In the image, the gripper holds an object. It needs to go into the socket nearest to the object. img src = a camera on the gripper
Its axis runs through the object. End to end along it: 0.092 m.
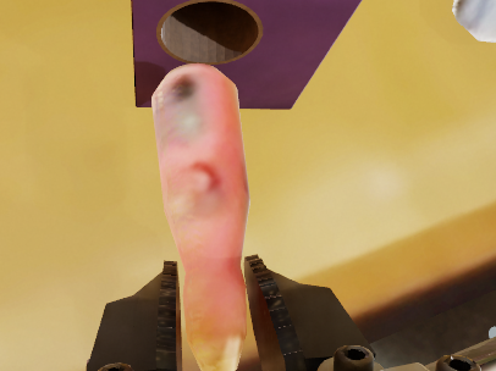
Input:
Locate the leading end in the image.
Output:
(192, 79)

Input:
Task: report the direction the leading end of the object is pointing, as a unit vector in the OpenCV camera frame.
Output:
[-0.10, -0.99, 0.09]

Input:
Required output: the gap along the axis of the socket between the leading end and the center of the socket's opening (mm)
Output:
9.2 mm

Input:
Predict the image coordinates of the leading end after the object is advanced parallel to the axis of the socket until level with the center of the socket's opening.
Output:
(191, 44)

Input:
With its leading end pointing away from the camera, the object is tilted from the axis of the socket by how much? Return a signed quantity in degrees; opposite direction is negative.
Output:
1

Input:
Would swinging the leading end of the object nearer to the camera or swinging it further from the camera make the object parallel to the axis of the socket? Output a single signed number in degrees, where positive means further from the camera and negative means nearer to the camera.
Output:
-1

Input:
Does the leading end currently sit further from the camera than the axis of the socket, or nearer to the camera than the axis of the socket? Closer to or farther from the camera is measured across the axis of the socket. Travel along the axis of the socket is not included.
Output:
further

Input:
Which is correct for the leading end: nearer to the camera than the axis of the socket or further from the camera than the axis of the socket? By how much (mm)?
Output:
further, 3.9 mm

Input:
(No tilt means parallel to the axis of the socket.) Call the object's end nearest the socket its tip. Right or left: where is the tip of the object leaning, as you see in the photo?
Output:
left

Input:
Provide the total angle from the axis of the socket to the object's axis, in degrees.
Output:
4°
